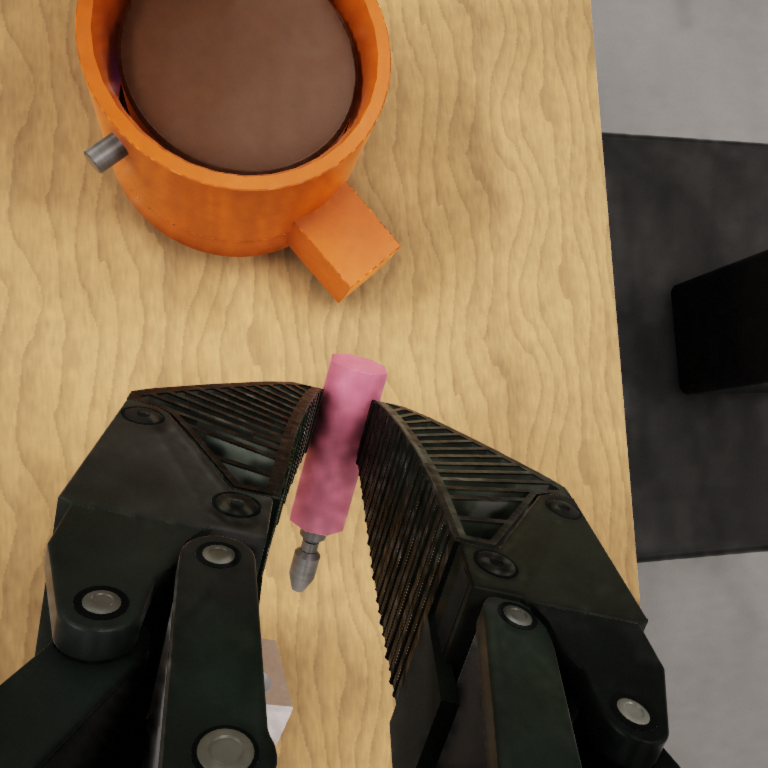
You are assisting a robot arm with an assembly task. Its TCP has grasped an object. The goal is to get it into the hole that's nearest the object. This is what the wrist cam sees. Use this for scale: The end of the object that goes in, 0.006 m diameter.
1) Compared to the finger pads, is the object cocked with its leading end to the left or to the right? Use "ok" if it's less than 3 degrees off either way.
ok

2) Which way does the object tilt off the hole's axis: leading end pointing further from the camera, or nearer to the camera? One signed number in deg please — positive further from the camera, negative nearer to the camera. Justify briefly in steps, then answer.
If it were straight, the object would be seen about 59° from end-on
It's seen about 57° from end-on
Its tail end leans 59 - 57 = 2° nearer to the camera, so its leading end points further from the camera
Answer: 2

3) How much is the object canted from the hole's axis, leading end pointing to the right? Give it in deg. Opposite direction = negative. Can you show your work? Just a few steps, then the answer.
Leading end at (297,589)
50 mm back along its center line: (352,389)
If it were straight, that would be at (381,397)
The difference has a component of 29.3 px to the left
At about 4.68 px/mm, that's 29.3 / 4.68 = 6.3 mm
Its tail end leans asin(6.3 / 50) = 7° that way, so its leading end points to the right
Answer: 7

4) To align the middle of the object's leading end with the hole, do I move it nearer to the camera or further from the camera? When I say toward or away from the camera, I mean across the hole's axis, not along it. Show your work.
Leading end at (297,589), hole at (255,680)
Gap along the axis ≈ 28.5 mm
Pushed straight in, it lands at (255,686)
Its miss has a component of 6.3 px nearer to the camera
Scale that way ≈ 2.77 px/mm
Offset = 6.3 / 2.77 = 2.3 mm
Answer: Further
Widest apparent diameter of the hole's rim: 33 px
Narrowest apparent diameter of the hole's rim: 22 px
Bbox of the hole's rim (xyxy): [239, 668, 271, 692]
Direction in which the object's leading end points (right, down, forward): [-0.26, 0.93, 0.27]
